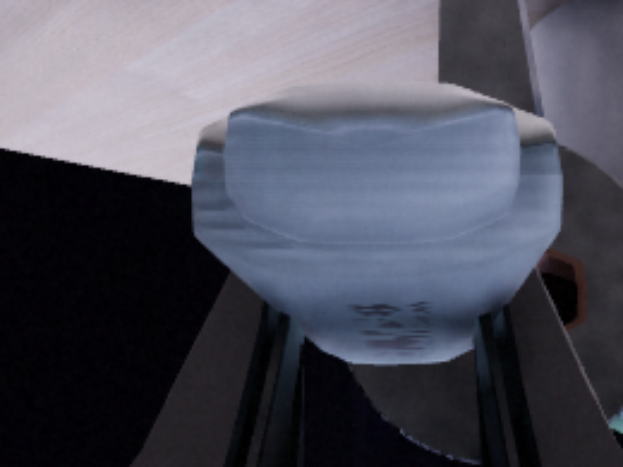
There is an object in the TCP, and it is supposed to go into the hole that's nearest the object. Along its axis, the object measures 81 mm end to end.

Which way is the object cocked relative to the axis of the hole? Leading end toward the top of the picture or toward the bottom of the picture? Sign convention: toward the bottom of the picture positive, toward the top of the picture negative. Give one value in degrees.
2.4

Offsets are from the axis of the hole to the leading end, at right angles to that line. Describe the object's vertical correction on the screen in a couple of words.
Move it up

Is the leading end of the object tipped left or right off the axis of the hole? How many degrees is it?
11.8 degrees left

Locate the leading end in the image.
(397, 320)

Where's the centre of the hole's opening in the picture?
(497, 296)

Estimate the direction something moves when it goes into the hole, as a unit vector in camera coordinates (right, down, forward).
[0.18, 0.29, 0.94]

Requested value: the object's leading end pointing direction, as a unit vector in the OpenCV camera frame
[-0.02, 0.34, 0.94]

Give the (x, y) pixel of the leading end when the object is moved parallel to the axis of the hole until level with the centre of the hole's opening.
(424, 330)

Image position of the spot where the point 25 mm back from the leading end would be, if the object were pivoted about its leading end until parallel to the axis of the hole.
(350, 301)
